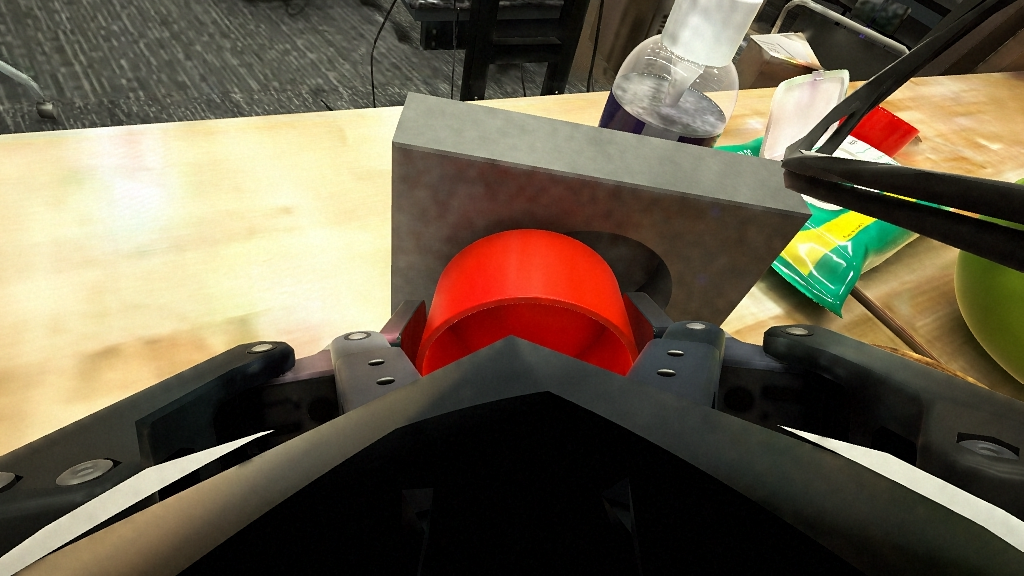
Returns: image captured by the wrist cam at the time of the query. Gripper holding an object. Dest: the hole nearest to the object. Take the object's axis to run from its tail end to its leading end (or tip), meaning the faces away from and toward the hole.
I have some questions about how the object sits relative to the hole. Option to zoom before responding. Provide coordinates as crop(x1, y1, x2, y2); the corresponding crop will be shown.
crop(290, 0, 750, 460)
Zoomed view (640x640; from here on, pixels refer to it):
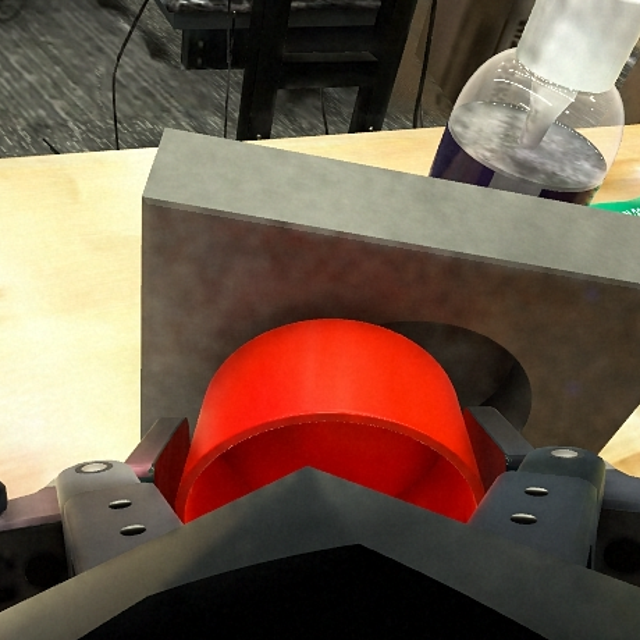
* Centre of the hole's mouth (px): [402, 415]
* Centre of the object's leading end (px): [330, 421]
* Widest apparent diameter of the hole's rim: 256 px
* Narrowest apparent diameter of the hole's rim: 164 px
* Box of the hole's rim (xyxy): [277, 320, 531, 486]
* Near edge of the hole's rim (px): [404, 320]
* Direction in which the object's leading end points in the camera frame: [0.02, -0.63, 0.77]
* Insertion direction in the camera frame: [0.03, -0.75, 0.67]
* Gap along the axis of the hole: 6 mm
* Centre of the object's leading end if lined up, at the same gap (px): [403, 434]
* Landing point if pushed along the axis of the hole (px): [330, 402]
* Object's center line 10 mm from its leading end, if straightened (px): [329, 454]
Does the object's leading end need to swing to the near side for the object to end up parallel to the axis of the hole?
Yes
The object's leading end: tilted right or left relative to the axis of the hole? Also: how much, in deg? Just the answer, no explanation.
1° left
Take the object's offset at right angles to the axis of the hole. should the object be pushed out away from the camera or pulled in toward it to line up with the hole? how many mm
pushed out away from the camera, 6 mm
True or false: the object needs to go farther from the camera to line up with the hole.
True
